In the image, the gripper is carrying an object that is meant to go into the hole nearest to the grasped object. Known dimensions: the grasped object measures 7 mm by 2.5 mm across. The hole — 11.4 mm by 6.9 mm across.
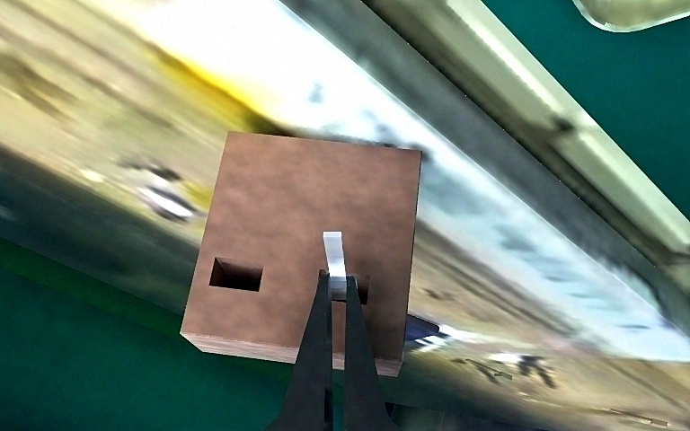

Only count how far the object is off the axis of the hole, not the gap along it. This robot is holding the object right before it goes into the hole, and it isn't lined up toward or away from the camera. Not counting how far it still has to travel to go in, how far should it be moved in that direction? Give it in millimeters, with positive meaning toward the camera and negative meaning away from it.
-3.7 mm

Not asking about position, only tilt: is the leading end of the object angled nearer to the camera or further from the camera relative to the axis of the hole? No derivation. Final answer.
nearer

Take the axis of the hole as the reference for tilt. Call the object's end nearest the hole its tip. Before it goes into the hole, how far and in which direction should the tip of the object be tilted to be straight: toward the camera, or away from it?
3° away from the camera

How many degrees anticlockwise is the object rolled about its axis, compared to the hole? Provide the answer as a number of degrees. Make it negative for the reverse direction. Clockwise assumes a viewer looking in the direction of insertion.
7

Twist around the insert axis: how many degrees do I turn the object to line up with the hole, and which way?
7°, clockwise
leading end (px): (340, 293)
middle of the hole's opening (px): (342, 286)
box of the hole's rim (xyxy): [315, 269, 370, 304]
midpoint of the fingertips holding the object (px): (339, 267)
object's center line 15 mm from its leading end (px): (336, 267)
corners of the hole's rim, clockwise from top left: (319, 269), (370, 275), (366, 304), (315, 298)
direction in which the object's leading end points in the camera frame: [0.04, 0.44, 0.89]
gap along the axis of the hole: 7.4 mm
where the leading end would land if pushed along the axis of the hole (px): (341, 303)
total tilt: 3°
